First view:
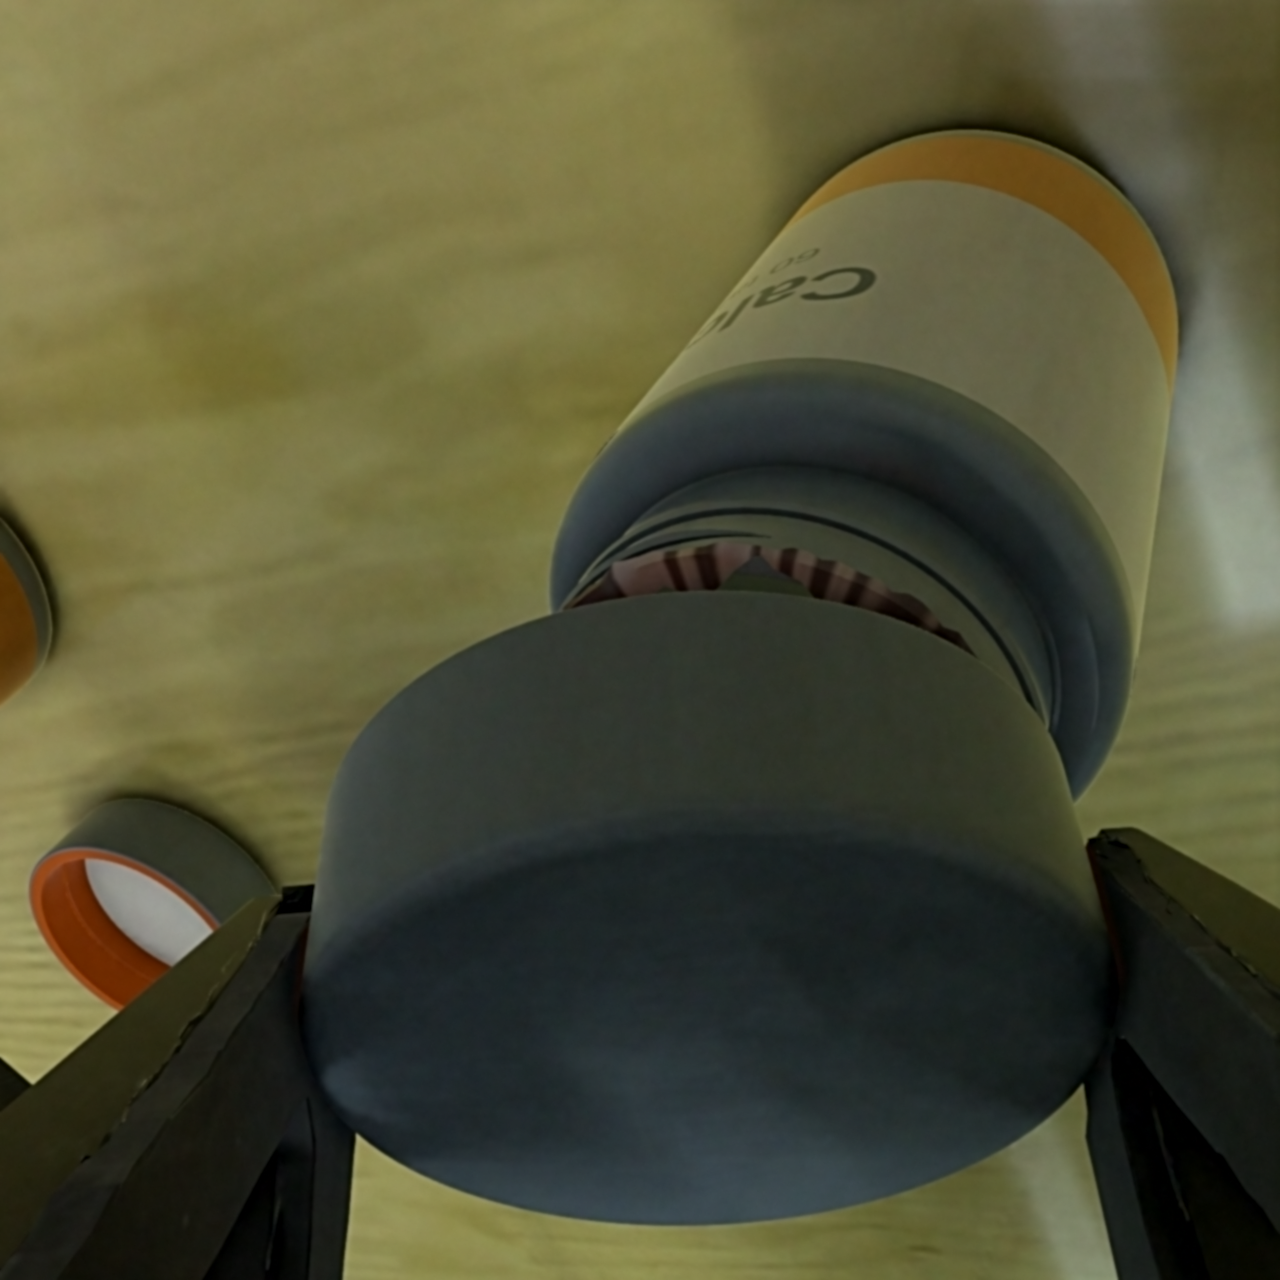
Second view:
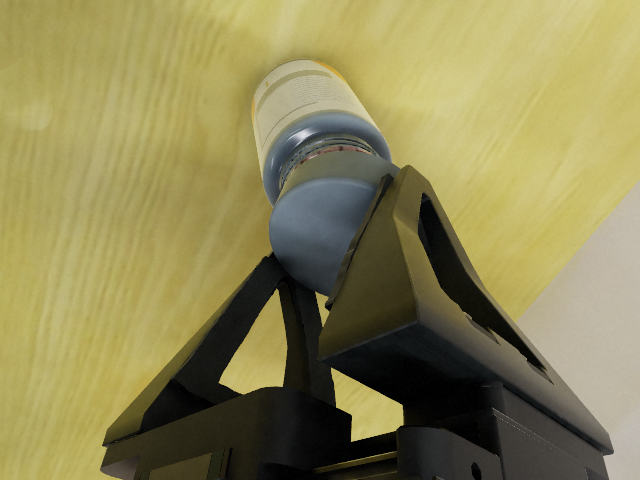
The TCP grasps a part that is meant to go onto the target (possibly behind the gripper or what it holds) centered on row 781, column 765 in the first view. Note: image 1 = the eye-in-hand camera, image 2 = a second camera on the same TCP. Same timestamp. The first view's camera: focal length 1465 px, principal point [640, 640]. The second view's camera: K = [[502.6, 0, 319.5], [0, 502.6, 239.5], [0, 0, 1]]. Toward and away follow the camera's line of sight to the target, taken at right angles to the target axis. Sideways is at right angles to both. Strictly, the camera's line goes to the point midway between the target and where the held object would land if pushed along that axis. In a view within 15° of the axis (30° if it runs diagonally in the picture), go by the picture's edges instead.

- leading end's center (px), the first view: [695, 851]
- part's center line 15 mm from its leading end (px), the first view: [707, 1048]
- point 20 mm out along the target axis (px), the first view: [682, 968]
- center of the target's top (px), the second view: [338, 200]
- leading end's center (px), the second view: [353, 216]
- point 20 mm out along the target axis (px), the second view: [350, 231]
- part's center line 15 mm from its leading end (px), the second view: [344, 244]
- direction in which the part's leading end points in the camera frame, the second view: [0.23, -0.63, 0.74]
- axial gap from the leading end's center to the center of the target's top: 11 mm
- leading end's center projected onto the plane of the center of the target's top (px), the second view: [346, 200]
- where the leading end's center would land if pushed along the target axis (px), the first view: [741, 755]
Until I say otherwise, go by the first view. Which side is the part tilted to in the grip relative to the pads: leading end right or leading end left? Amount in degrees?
right, 1°
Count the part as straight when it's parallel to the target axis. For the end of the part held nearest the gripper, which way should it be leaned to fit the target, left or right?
left
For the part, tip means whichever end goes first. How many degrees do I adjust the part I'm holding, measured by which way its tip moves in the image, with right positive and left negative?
23°
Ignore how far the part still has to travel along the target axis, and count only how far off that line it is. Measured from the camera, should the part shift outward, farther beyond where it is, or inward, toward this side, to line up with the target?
Outward
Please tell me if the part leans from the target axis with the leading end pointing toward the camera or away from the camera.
toward
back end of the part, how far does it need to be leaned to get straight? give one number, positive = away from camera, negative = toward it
-5°
